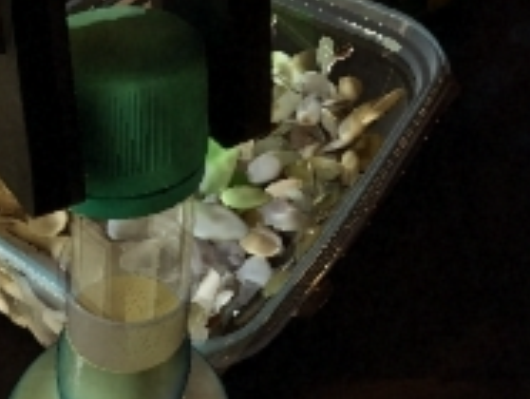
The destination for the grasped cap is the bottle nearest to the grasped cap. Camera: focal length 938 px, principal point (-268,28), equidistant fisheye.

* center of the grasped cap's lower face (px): (123,169)
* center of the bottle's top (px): (133,201)
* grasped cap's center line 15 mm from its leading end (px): (118,80)
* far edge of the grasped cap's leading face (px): (124,125)
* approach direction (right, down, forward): [0.25, 0.81, 0.52]
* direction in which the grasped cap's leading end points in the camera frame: [0.24, 0.90, 0.37]
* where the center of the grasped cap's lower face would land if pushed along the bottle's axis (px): (122,204)
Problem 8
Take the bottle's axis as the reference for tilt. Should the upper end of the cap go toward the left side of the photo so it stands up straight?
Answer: No
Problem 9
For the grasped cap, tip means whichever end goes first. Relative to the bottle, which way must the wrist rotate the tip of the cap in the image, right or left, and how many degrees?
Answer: Left, 3 degrees
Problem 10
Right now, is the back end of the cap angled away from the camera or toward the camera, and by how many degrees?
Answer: Away from the camera, 10 degrees
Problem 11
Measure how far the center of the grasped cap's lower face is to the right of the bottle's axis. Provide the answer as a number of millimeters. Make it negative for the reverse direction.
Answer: -1.7
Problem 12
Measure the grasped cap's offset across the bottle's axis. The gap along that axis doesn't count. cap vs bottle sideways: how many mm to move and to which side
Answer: 1.7 mm, right
